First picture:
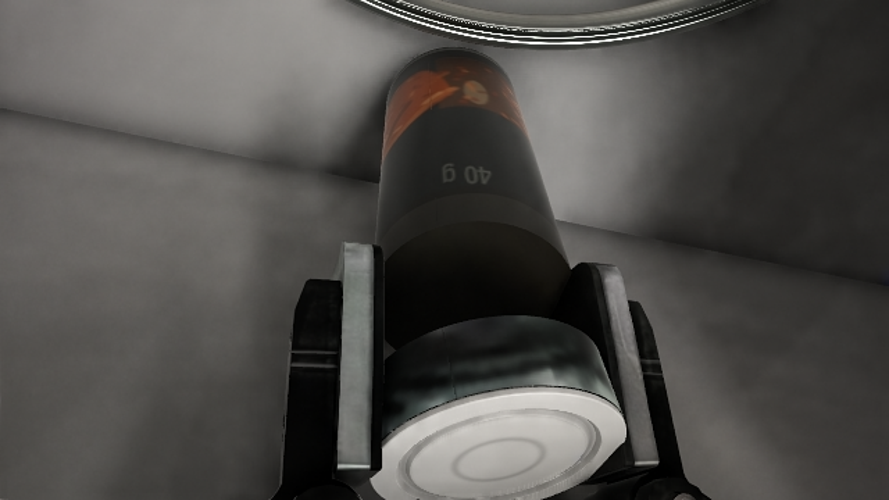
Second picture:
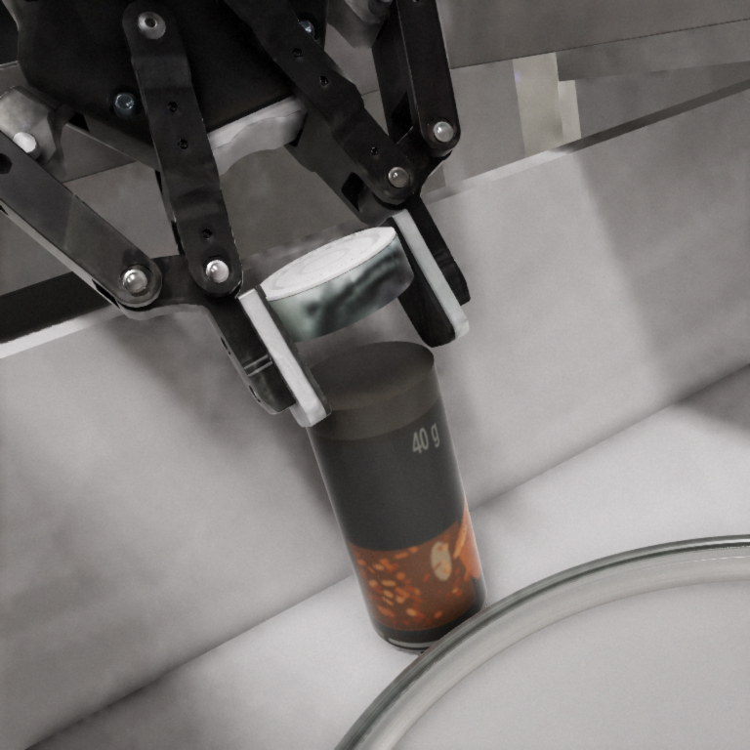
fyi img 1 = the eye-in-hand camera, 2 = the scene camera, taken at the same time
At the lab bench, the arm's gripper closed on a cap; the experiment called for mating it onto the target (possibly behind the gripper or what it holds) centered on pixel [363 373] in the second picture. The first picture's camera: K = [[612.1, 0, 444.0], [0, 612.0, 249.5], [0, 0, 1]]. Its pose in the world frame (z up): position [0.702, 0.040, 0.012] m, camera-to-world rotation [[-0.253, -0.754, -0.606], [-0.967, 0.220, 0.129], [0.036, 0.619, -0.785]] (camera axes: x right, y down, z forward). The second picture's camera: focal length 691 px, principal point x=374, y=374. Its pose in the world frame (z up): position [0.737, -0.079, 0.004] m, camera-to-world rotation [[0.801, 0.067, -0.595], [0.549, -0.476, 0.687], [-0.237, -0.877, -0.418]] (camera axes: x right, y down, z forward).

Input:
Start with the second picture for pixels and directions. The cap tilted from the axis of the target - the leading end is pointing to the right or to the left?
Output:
right

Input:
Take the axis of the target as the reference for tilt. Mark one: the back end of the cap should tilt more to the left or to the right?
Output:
right

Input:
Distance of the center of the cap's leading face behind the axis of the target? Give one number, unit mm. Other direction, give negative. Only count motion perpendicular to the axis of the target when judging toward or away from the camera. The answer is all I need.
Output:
0

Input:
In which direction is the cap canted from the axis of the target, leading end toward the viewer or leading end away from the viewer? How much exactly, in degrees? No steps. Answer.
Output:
toward, 3.5°

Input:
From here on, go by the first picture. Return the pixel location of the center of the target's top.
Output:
x=473, y=304

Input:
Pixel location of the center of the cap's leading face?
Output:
x=483, y=389

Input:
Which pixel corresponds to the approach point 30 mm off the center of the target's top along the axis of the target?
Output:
x=487, y=434

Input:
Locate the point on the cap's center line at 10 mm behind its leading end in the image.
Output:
x=495, y=444

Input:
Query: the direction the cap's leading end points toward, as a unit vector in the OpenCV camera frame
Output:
[-0.14, -0.72, 0.68]

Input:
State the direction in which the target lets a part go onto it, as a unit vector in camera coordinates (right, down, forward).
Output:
[-0.04, -0.62, 0.78]

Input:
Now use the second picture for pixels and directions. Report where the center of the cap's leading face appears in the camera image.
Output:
x=344, y=304

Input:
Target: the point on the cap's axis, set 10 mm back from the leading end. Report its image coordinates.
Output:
x=328, y=270

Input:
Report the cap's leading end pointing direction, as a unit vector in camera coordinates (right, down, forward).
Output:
[0.40, 0.84, 0.36]

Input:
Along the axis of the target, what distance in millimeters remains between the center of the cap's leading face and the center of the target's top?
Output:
21 mm

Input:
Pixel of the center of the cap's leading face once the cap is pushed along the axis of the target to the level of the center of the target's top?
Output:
x=363, y=373

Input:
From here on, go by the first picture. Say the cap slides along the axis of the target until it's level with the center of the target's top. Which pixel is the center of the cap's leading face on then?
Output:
x=474, y=303
